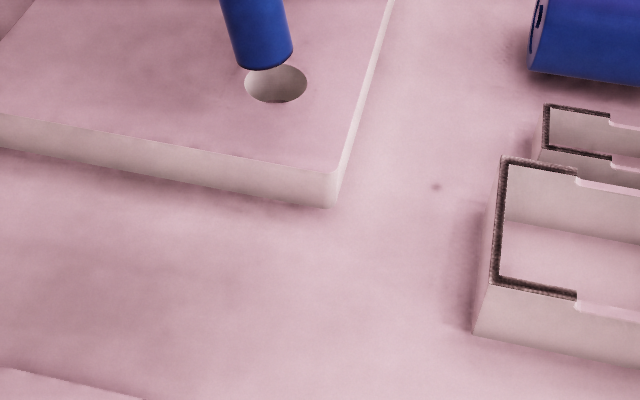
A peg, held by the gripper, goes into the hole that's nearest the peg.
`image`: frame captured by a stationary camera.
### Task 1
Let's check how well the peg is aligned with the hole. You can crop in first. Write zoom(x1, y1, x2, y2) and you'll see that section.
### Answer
zoom(160, 0, 310, 150)
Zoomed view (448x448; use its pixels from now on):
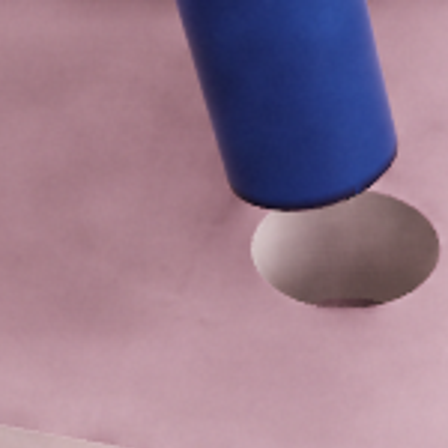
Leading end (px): (313, 162)
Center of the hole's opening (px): (346, 246)
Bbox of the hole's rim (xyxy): [253, 188, 438, 307]
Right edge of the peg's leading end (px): (399, 147)
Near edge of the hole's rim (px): (347, 307)
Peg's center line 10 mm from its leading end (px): (289, 68)
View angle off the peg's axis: 57 deg
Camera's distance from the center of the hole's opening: 21.5 cm
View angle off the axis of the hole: 51 deg
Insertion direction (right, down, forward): [-0.03, 0.67, 0.74]
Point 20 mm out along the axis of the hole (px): (343, 65)
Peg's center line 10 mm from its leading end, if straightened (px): (310, 70)
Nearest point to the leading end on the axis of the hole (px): (344, 179)
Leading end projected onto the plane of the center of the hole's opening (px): (315, 229)
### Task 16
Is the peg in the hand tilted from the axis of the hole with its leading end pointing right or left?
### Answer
Right
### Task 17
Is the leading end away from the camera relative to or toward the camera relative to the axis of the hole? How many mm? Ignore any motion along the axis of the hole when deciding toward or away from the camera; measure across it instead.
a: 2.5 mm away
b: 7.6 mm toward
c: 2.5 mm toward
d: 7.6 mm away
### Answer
a
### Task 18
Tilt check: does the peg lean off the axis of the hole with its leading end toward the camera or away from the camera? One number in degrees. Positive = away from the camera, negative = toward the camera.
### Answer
-4
